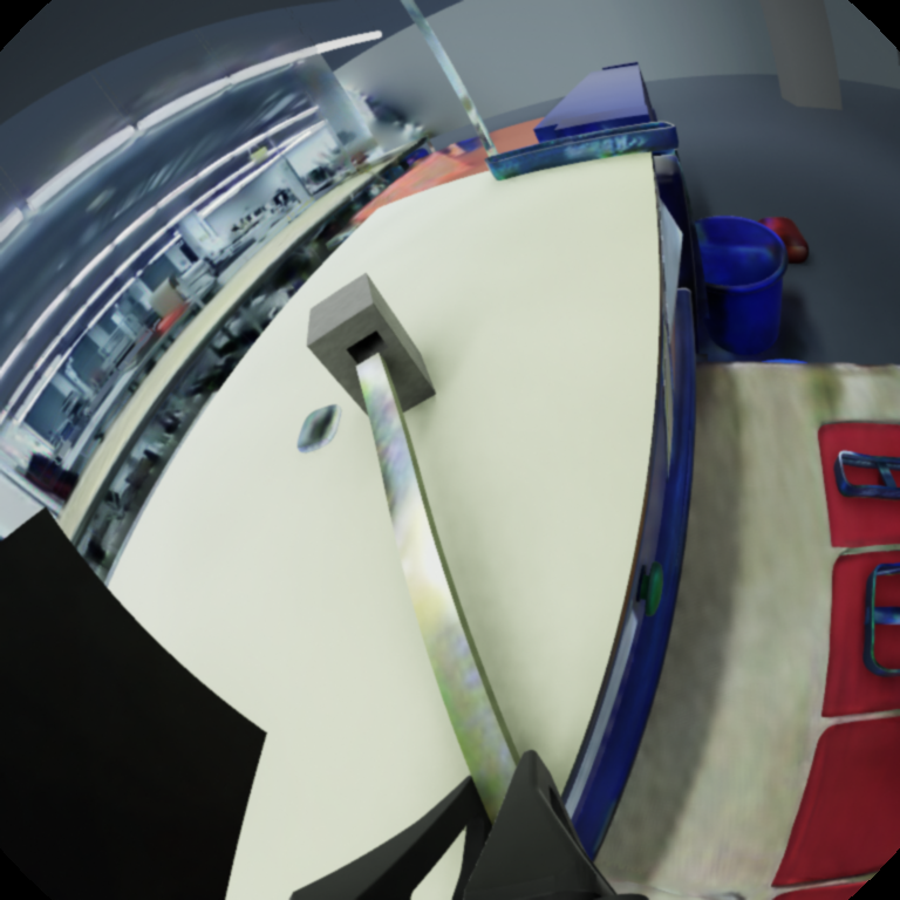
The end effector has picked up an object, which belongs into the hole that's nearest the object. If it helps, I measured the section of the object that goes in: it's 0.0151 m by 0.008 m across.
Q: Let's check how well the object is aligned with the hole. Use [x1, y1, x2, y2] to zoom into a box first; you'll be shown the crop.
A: [310, 310, 440, 440]
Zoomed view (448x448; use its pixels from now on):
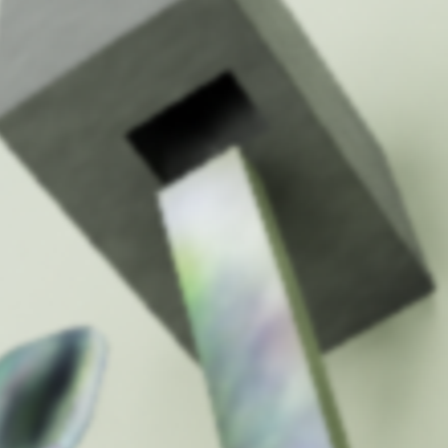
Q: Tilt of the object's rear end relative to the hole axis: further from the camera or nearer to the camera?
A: Further
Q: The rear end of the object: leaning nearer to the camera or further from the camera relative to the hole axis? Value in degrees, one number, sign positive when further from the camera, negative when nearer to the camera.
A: 7
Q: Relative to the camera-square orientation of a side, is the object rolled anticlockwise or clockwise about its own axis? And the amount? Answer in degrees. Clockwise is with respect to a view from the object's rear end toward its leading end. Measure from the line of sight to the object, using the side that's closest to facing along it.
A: 17 degrees anticlockwise
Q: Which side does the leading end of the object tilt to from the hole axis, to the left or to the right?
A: Left
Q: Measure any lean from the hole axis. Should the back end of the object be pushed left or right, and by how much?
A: Left, 4°
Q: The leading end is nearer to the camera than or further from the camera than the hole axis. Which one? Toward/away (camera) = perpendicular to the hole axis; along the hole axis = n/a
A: Further
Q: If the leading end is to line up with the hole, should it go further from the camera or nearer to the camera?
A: Nearer
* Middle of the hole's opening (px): (197, 131)
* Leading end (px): (208, 184)
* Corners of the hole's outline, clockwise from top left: (123, 135), (228, 69), (271, 128), (168, 191)
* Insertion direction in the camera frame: [-0.24, -0.67, 0.70]
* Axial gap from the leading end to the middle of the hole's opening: 7.3 mm
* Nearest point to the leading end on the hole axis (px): (201, 152)
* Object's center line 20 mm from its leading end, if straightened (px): (220, 251)
